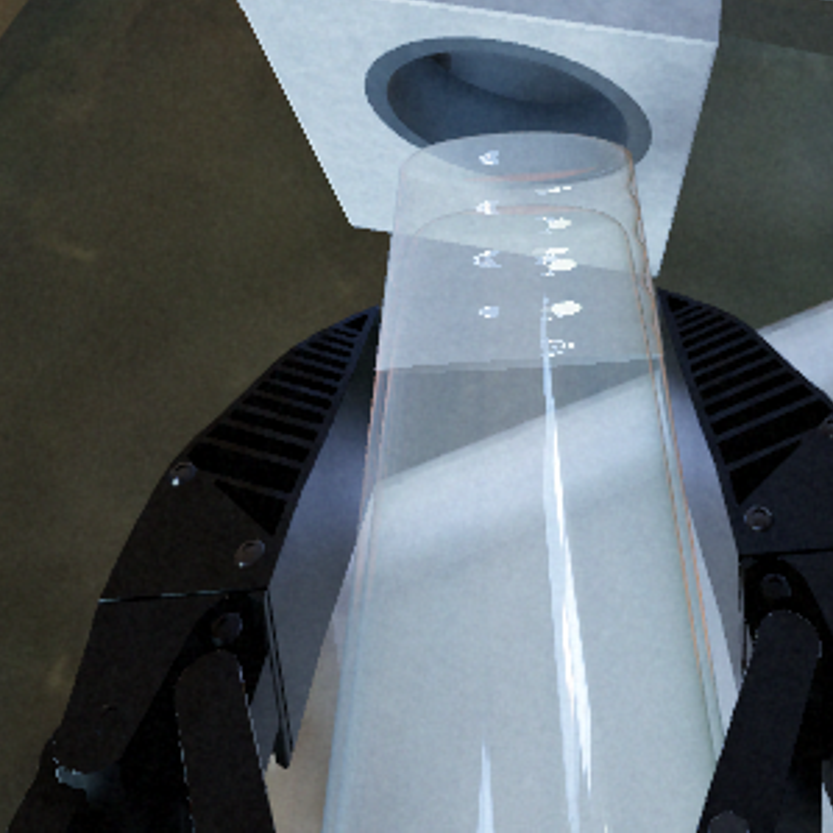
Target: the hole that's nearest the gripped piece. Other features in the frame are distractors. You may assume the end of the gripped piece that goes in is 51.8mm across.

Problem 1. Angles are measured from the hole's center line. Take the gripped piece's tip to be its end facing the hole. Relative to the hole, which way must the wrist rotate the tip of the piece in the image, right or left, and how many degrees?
Right, 14 degrees
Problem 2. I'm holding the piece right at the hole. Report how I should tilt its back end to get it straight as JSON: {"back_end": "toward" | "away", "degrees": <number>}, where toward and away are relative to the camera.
{"back_end": "toward", "degrees": 10}
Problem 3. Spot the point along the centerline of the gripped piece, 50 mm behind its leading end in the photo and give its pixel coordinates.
[522, 428]
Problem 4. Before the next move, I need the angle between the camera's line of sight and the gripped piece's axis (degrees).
76 degrees
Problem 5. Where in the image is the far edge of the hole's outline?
[496, 168]
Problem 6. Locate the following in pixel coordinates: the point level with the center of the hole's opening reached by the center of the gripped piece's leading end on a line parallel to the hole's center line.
[525, 122]
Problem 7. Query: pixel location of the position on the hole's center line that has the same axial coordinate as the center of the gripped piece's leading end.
[498, 155]
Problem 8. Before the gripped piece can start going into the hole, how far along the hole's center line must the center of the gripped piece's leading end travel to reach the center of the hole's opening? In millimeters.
8.7 mm
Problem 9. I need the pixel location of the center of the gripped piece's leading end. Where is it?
[517, 159]
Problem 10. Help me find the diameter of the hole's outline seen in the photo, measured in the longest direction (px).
247 px
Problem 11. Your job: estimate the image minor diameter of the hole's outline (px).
113 px
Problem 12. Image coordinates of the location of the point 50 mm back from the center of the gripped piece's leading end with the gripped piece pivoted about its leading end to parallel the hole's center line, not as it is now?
[460, 419]
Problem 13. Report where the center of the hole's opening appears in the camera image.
[506, 119]
